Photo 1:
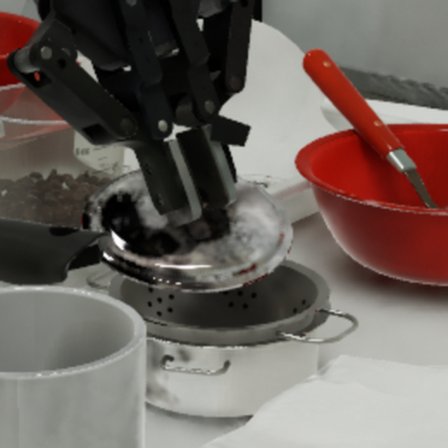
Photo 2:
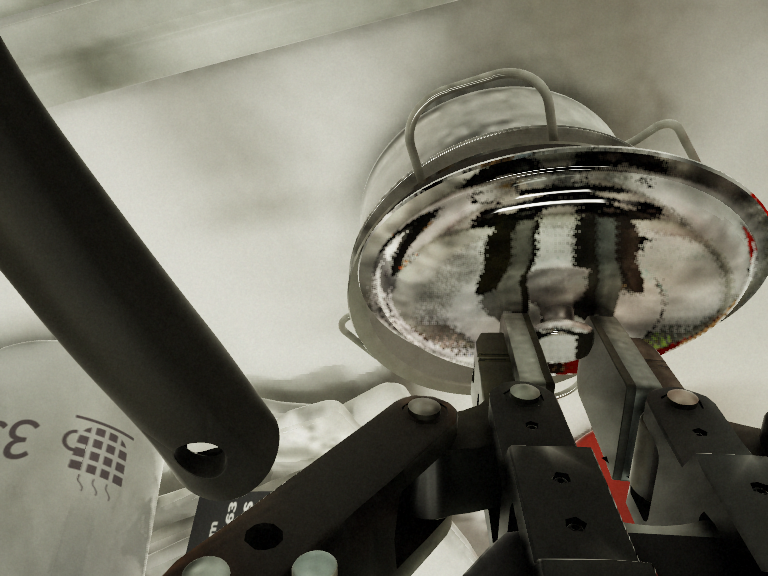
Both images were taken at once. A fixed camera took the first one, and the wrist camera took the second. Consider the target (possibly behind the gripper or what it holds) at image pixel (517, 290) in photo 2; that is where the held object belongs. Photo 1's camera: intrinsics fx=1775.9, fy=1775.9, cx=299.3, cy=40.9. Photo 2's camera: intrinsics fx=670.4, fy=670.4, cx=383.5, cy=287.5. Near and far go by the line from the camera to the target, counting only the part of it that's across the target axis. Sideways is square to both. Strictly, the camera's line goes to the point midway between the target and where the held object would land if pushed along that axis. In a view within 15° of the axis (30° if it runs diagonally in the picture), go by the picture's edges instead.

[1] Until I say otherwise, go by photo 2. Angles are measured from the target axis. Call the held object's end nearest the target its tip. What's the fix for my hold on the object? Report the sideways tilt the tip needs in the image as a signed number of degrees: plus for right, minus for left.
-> -13°
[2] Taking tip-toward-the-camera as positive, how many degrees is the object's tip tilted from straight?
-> 11 degrees
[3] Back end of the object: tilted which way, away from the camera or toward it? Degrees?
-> Away from the camera, 11°
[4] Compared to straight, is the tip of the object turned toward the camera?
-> Yes
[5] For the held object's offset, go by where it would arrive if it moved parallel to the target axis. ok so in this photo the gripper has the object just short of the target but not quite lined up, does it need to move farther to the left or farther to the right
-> farther to the left
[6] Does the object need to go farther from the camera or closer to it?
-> Farther from the camera, by 22 mm.
